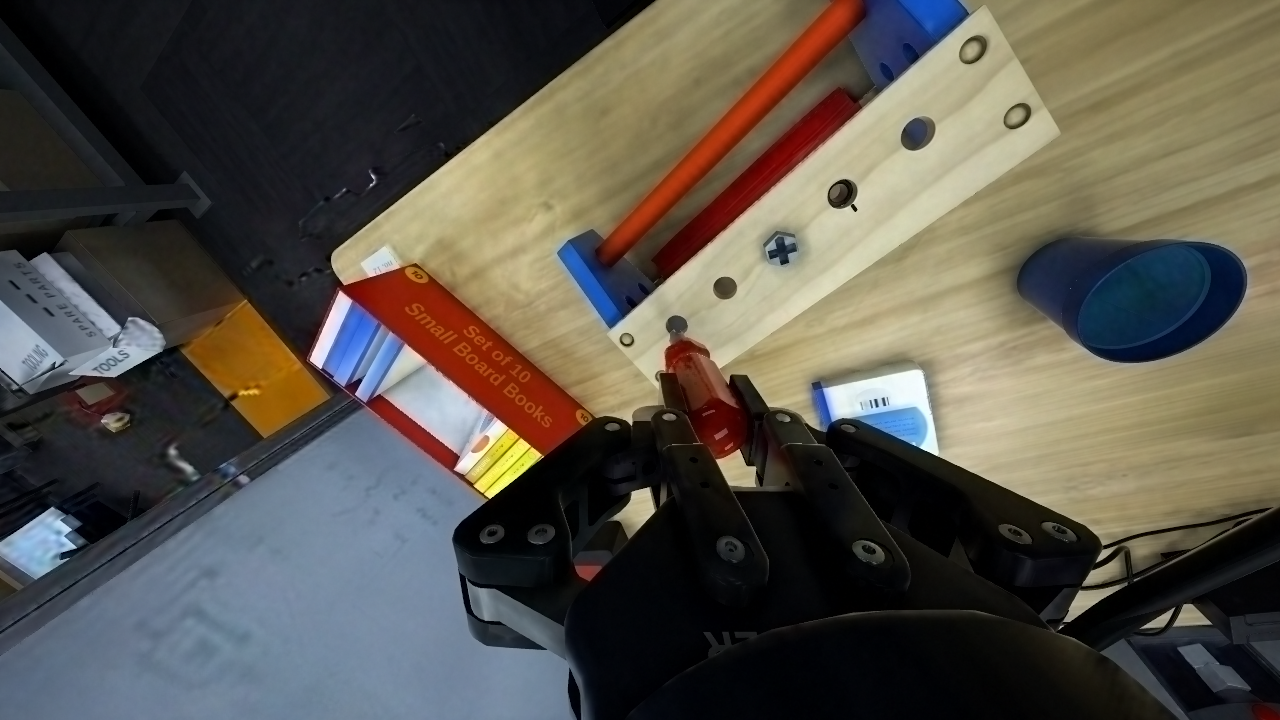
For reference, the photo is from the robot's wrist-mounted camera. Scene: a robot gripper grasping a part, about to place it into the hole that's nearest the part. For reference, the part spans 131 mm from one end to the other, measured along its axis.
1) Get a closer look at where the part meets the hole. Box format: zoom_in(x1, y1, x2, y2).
zoom_in(610, 280, 710, 380)
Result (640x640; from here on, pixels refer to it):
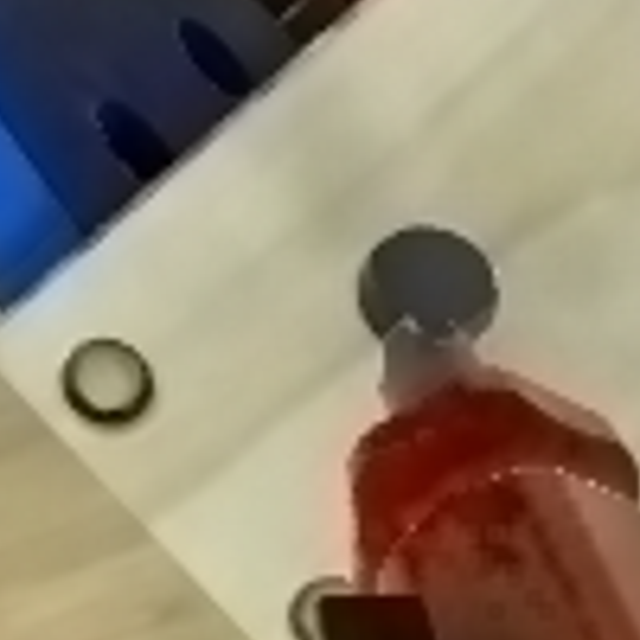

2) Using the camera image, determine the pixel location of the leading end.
[412, 335]

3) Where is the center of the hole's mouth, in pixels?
[427, 293]

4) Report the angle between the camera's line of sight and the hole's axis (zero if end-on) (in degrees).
22.5

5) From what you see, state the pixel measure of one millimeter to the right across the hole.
9.5

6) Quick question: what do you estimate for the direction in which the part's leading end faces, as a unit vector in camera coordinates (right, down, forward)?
[-0.03, -0.34, 0.94]

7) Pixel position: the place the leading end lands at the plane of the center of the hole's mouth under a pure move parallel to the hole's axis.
[420, 314]

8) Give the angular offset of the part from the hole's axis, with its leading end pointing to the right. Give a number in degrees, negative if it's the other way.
-11.7

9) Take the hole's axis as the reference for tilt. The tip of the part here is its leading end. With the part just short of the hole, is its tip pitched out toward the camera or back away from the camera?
Back away from the camera

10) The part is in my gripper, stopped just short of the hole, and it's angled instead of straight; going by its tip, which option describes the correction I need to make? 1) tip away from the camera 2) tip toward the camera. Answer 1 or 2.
2

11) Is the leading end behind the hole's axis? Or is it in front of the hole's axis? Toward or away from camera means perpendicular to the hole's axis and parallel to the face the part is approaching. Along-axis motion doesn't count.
behind

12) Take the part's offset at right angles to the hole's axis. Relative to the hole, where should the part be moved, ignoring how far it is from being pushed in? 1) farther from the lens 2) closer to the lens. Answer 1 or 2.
2
